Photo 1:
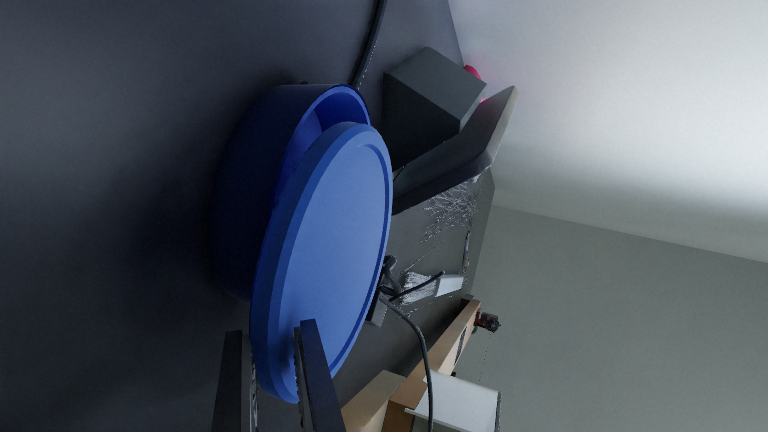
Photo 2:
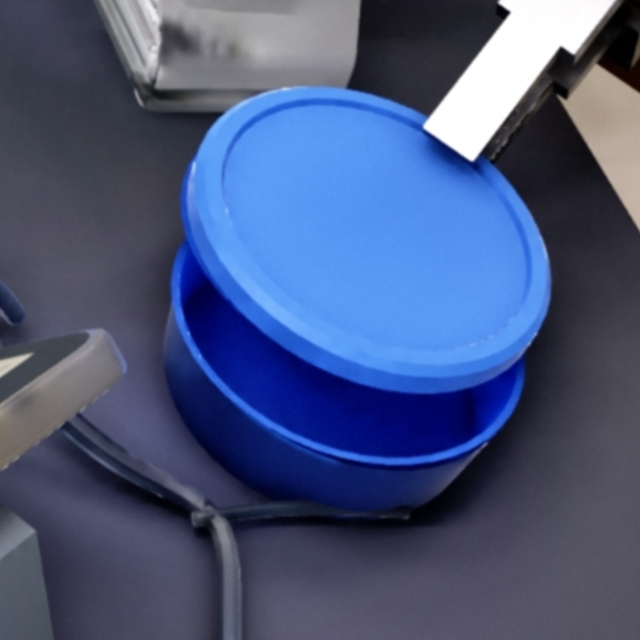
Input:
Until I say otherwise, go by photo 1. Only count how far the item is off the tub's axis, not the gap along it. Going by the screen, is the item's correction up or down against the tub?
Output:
The correction is up on the screen.
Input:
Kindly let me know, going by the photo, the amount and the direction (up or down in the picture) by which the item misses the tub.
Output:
Down, 19.2 mm
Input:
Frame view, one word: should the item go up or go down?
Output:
up
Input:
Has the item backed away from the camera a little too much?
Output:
No
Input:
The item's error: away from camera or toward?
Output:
Toward the camera.
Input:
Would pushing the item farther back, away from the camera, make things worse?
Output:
No
